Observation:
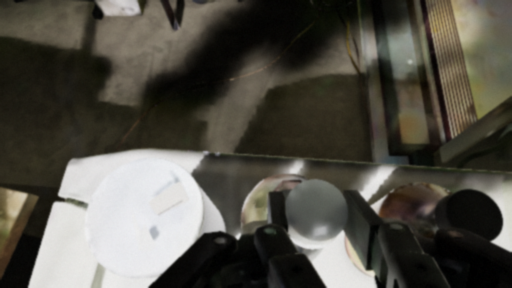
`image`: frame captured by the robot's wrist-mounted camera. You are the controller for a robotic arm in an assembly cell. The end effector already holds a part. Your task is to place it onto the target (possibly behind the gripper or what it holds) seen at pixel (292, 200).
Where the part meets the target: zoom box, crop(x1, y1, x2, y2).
crop(250, 148, 390, 288)
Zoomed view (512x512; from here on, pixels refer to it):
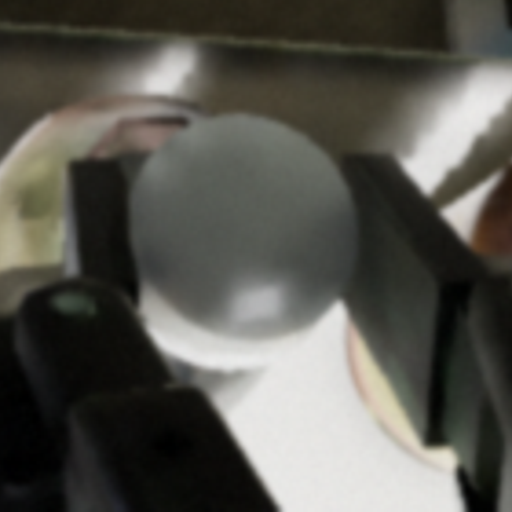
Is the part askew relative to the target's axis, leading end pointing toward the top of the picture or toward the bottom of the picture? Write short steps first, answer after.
Leading end at (222, 258)
20 mm back along its center line: (248, 222)
If it were straight, that would be at (241, 233)
The difference has a component of 11.6 px toward the top of the picture
At about 7.88 px/mm, that's 11.6 / 7.88 = 1.5 mm
Its tail end leans asin(1.5 / 20) = 4° that way, so its leading end points toward the bottom of the picture
=> down
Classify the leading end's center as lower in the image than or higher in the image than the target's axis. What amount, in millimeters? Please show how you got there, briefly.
Leading end at (222, 258), target at (157, 192)
Gap along the axis ≈ 7.3 mm
Pushed straight on, it lands at (216, 265)
Its miss has a component of 73.4 px toward the bottom of the picture
Scale that way ≈ 6.71 px/mm
Offset = 73.4 / 6.71 = 10.9 mm
=> 10.9 mm lower
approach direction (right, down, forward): [0.03, 0.36, 0.93]
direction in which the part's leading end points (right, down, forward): [-0.02, 0.43, 0.90]
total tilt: 5°
